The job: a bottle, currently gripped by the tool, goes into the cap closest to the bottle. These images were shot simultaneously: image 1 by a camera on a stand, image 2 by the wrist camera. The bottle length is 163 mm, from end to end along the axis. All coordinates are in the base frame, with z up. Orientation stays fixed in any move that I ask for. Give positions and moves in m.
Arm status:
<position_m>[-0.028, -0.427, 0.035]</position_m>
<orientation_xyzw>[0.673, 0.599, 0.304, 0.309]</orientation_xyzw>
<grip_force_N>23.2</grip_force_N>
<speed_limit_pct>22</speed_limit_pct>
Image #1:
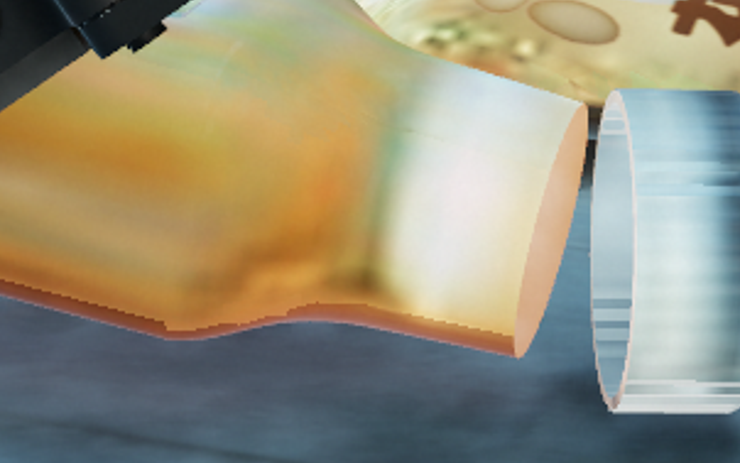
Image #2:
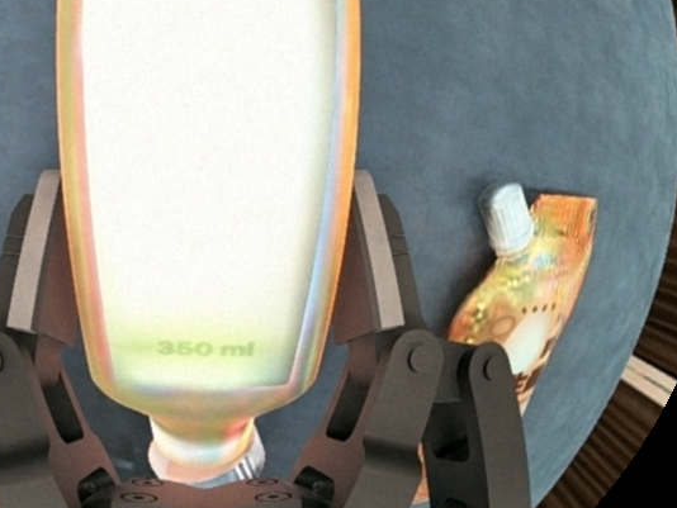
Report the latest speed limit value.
22%
